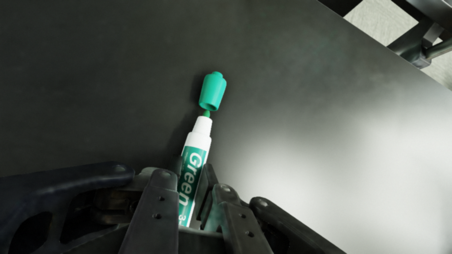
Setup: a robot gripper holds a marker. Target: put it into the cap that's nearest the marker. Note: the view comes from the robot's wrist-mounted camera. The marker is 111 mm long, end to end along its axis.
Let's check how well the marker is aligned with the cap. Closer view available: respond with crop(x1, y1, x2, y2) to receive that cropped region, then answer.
crop(150, 90, 250, 190)
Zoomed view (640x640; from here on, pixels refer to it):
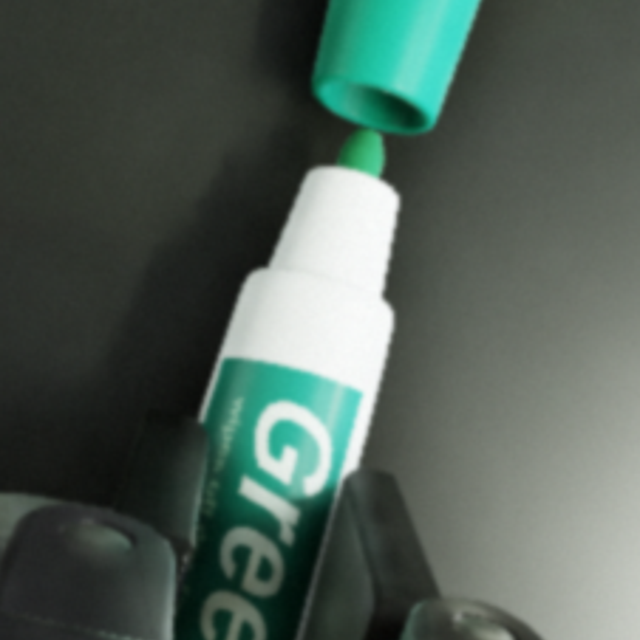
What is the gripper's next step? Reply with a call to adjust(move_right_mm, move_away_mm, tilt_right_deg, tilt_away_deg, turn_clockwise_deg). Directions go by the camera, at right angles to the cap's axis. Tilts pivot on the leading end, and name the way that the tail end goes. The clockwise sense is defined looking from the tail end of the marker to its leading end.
adjust(-0.4, 2.4, -1, 5, 0)
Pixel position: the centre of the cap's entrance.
(372, 107)
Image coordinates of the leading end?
(368, 132)
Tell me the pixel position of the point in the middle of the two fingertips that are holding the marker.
(247, 529)
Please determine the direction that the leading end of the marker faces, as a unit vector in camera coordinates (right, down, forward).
[0.22, -0.91, 0.34]
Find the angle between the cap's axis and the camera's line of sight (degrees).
71
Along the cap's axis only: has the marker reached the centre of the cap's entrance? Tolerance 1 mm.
no
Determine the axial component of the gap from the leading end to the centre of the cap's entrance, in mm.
4
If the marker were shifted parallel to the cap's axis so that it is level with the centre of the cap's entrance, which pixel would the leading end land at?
(378, 102)
